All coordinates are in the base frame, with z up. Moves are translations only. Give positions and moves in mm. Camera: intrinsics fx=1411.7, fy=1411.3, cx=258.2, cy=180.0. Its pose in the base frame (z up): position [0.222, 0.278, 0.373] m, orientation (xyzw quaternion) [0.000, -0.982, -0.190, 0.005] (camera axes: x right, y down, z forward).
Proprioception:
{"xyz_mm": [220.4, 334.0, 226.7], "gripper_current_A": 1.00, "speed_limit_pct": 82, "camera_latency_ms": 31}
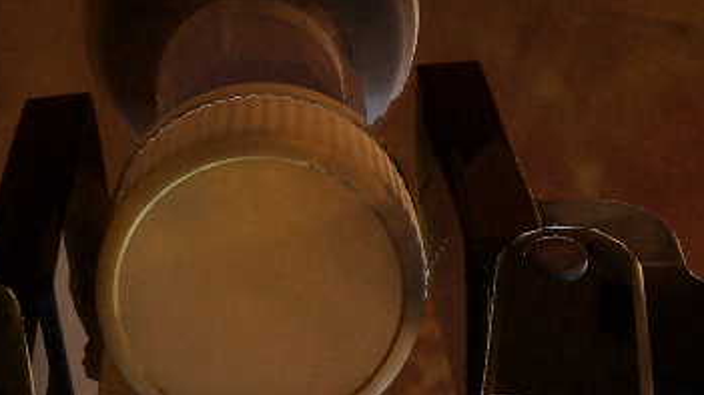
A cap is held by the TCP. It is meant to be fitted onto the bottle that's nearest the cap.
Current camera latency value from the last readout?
31 ms

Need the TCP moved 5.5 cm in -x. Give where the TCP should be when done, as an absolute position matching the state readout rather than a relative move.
[165.4, 334.0, 226.7]

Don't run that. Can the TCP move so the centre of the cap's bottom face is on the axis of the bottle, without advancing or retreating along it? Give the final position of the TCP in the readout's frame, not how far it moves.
[220.3, 334.0, 226.7]
